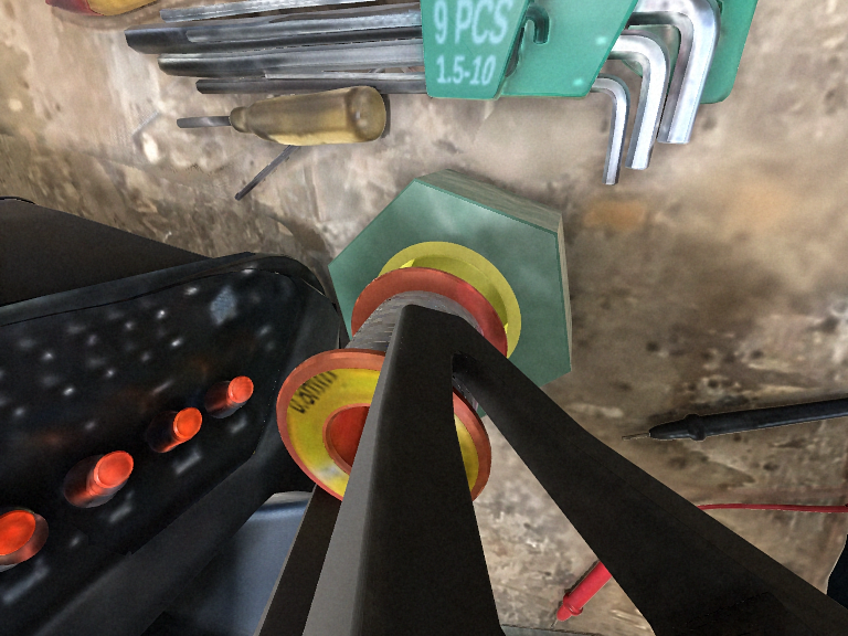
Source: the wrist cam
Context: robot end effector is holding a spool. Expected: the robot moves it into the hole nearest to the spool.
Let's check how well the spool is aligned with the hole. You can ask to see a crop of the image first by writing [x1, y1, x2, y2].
[270, 130, 630, 490]
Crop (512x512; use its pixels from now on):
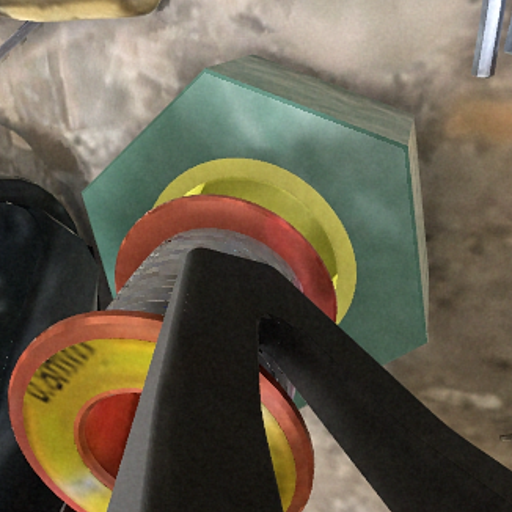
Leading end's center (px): (223, 295)
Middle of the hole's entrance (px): (245, 264)
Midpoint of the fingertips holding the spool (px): (168, 368)
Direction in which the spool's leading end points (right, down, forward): [0.25, -0.49, 0.83]
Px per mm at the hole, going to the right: 3.7
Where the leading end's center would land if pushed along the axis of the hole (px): (262, 240)
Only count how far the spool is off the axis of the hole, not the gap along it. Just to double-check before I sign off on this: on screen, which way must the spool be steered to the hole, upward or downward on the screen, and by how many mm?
Downward, 7 mm
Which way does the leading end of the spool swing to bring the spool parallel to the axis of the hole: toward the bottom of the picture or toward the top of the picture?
Down
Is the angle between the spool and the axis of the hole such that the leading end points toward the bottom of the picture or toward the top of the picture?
Up
